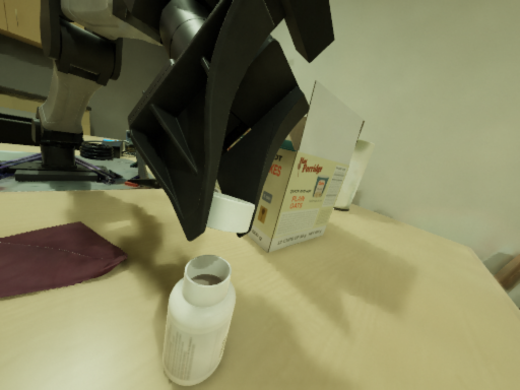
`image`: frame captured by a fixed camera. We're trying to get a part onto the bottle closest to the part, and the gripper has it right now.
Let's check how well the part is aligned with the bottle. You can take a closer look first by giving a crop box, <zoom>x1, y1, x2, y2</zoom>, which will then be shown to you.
<zoom>150, 170, 280, 300</zoom>
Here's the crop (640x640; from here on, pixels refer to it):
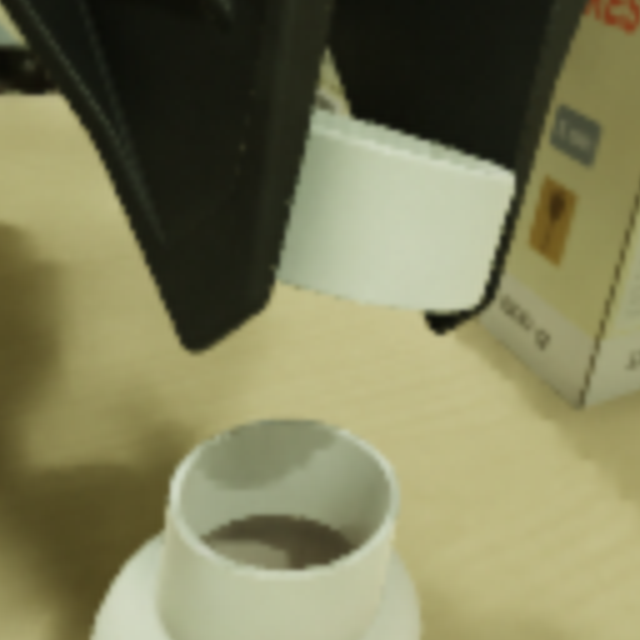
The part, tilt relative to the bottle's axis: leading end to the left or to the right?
left
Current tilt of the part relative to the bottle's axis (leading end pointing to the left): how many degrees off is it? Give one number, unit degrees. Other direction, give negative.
6.8
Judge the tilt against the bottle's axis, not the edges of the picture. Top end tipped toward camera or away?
away
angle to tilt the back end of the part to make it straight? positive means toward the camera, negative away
+15.3°
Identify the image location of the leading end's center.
(328, 256)
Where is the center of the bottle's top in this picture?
(289, 488)
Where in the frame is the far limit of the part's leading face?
(329, 228)
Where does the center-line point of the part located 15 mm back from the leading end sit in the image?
(360, 153)
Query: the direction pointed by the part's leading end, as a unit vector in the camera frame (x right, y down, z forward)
[-0.29, 0.96, -0.01]
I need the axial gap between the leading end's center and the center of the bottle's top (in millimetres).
39.7 mm
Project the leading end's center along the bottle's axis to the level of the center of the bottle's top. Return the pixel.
(286, 489)
